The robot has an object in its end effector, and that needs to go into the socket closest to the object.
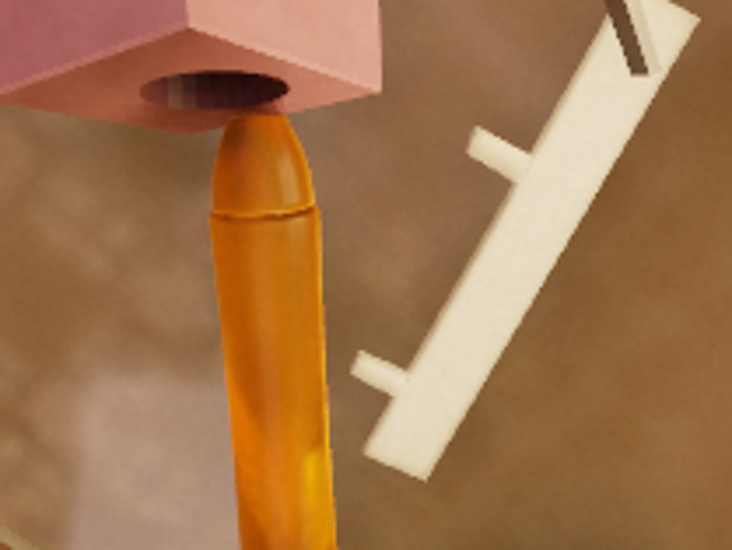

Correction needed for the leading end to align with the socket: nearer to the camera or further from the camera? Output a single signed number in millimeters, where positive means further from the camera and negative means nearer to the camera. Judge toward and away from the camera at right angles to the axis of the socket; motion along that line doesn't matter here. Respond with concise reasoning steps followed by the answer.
Leading end at x=256, y=114, socket at x=214, y=92
Gap along the axis ≈ 1.5 mm
Pushed straight in, it lands at x=255, y=101
Its miss has a component of 10.9 px further from the camera
Scale that way ≈ 2.19 px/mm
Offset = 10.9 / 2.19 = 5.0 mm
Answer: -5.0
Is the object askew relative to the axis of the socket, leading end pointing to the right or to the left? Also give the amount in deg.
Left, 1°
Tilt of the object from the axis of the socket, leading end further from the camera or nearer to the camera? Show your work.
If it were straight, the object would be seen about 78° from end-on
It's seen about 92° from end-on
Its rear end leans 92 - 78 = 14° further from the camera, so its leading end points nearer to the camera
Answer: Nearer
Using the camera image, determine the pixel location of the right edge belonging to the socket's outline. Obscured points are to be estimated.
x=289, y=89
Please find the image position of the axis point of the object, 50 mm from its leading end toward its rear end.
x=283, y=481
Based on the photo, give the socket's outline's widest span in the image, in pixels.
151 px
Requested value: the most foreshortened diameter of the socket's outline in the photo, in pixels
39 px
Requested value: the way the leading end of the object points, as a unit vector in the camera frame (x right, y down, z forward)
[-0.06, -0.95, -0.32]
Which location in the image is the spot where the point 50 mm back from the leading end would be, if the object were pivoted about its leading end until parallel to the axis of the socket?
x=279, y=526
